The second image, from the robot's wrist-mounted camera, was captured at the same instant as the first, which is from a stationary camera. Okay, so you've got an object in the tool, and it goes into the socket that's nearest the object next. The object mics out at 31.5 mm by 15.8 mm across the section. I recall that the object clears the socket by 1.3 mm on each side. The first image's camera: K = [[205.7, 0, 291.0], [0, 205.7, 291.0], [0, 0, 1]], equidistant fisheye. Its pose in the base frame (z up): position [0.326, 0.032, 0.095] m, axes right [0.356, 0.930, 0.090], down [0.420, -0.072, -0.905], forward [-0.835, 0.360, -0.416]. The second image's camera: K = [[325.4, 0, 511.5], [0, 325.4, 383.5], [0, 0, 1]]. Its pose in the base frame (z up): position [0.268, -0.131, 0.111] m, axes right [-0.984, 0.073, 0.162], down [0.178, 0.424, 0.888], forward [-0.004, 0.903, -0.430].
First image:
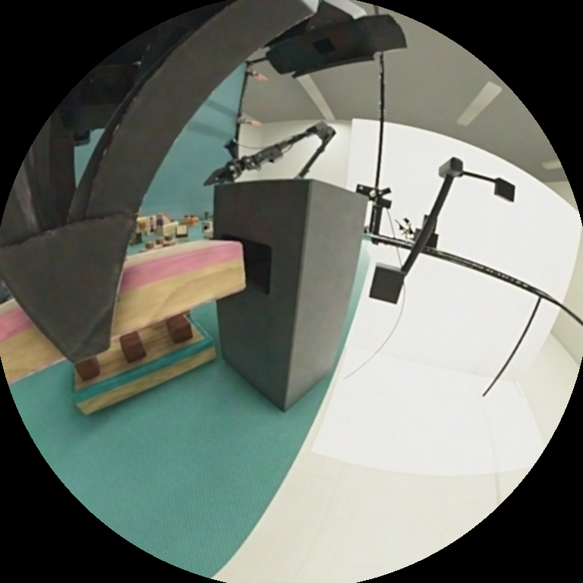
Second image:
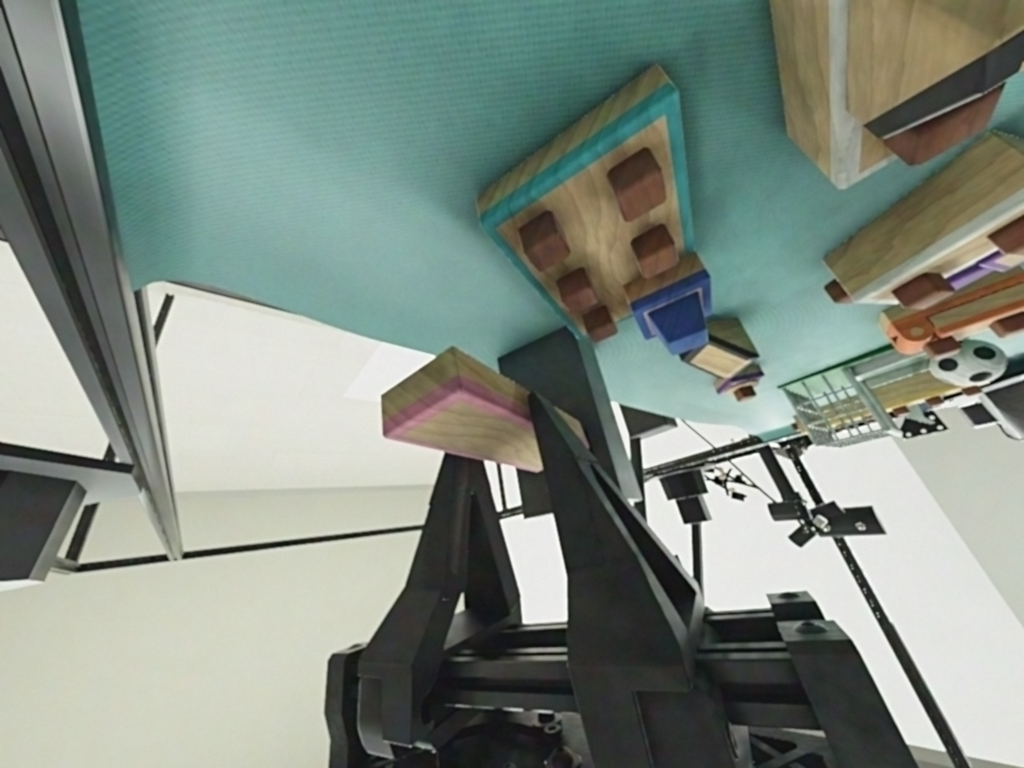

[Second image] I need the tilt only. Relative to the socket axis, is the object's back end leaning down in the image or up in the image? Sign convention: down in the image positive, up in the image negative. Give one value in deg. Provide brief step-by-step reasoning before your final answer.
Leading end at (557, 446)
50 mm back along its center line: (503, 426)
If it were straight, that would be at (505, 429)
The difference has a component of 2.4 px up in the image
At about 2.57 px/mm, that's 2.4 / 2.57 = 0.9 mm
Its back end leans asin(0.9 / 50) = 1° that way, so its leading end points down in the image
=> -1
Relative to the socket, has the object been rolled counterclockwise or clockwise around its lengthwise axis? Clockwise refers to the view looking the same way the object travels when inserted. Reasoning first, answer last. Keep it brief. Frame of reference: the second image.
Across its leading end, its midline runs from (552, 432) to (562, 461)
Matched to the socket, that would run from (554, 432) to (560, 461)
So it's rolled about 7° counterclockwise
=> counterclockwise
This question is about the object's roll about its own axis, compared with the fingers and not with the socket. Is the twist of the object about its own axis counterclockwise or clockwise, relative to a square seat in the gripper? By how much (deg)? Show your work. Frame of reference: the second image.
Across its leading end, its midline runs from (552, 432) to (562, 461)
Square in the fingers, that would run from (554, 432) to (561, 461)
So it's rolled about 7° counterclockwise
=> counterclockwise, 7°
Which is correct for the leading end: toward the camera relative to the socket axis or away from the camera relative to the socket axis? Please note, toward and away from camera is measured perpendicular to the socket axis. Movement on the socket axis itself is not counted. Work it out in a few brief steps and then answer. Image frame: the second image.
The second image: leading end at (557, 446), socket at (560, 448)
The first image: leading end at (221, 261), socket at (241, 260)
Let g be the gap along the axis, d the offset away from the second image's camera, and s the offset downward in the second image
s ≈ -0.3 mm
In the second image it looks 1.4 mm out along the axis: 0.42 g + 0.91 d = 1.4
In the first image it looks 7.8 mm out along the axis: 0.83 g - 0.34 d - 0.45 s = 7.8
Solving: g = 8.3 mm, d = -2.3 mm
=> toward
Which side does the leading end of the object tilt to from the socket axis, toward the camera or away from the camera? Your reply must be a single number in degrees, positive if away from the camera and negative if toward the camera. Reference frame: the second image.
-1
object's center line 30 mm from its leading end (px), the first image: (144, 282)
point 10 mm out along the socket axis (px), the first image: (220, 265)
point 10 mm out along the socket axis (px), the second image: (552, 445)
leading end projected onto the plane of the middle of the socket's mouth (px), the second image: (563, 448)
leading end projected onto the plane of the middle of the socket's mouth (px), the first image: (238, 257)
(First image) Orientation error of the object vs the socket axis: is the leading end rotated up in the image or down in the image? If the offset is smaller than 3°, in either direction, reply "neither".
neither
